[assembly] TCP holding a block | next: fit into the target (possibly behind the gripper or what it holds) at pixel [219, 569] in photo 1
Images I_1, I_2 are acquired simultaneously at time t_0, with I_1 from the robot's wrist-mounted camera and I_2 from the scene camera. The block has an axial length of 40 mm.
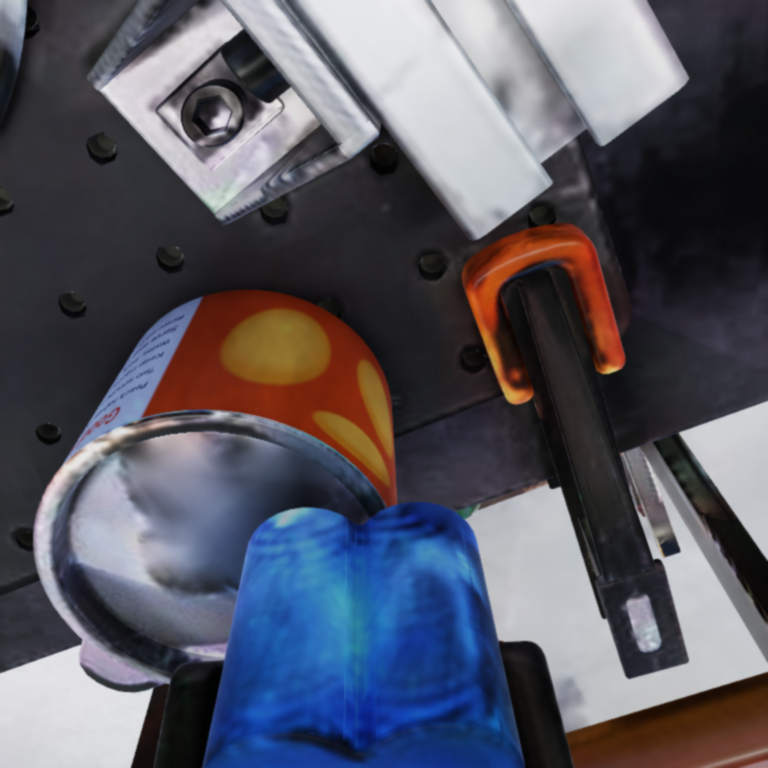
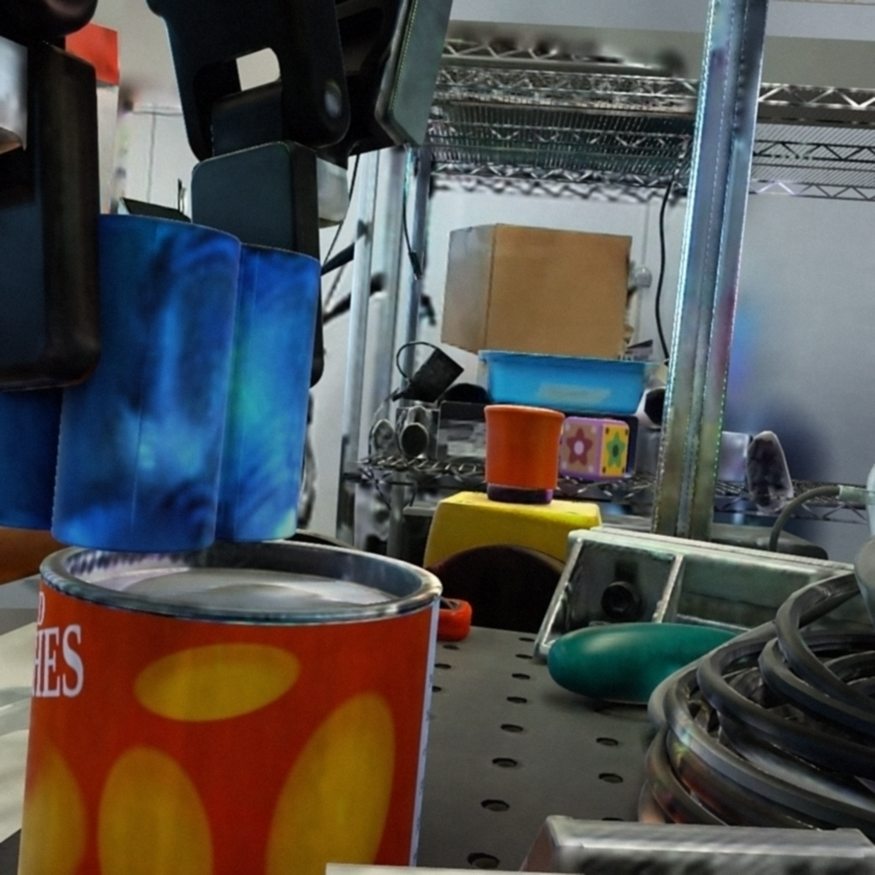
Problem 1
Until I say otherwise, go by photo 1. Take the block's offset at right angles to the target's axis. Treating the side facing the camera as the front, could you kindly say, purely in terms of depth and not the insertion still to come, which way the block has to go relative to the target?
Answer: Toward the back

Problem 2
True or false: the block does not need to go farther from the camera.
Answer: False

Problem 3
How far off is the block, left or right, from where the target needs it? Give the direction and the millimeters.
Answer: 25.1 mm right

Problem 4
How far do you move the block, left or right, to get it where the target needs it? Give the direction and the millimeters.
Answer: 25.1 mm left
